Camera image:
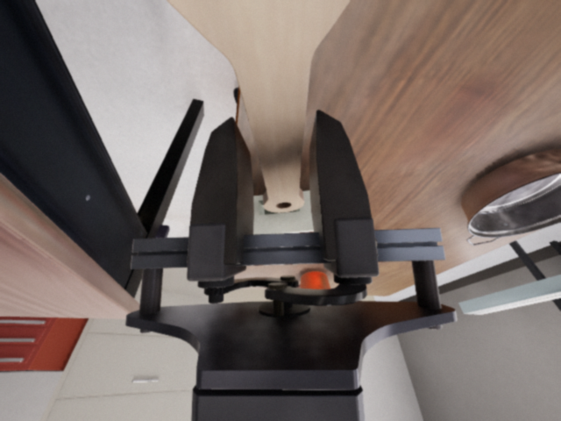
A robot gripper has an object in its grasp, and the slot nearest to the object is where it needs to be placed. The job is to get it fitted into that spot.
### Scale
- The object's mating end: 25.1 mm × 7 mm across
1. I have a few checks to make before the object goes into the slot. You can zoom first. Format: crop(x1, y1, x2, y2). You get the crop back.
crop(200, 140, 360, 300)
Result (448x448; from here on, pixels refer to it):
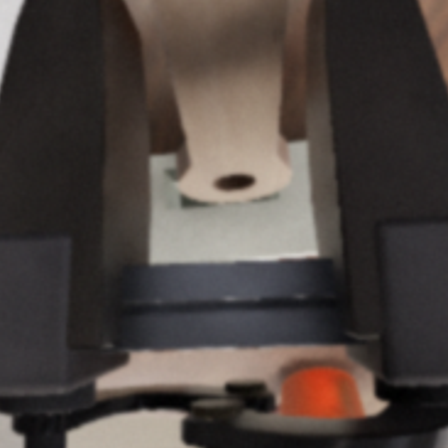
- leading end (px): [235, 188]
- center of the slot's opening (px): [221, 184]
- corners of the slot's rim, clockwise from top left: [162, 169], [275, 158], [279, 199], [166, 210]
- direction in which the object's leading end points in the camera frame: [0.05, 0.34, 0.94]

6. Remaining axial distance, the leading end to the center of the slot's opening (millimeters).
Can't tell exactly when looking along the axis: probably 2 to 18 mm. A side view would help.
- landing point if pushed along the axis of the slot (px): [235, 191]

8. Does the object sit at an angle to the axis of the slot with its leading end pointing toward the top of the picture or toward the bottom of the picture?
down

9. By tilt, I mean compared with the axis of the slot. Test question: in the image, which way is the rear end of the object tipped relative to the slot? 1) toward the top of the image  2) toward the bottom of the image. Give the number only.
1

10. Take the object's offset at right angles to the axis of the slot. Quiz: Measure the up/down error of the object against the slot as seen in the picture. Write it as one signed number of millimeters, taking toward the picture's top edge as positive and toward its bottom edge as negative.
-2 mm

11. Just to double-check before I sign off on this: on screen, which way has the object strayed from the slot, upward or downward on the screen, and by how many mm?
Downward, 2 mm
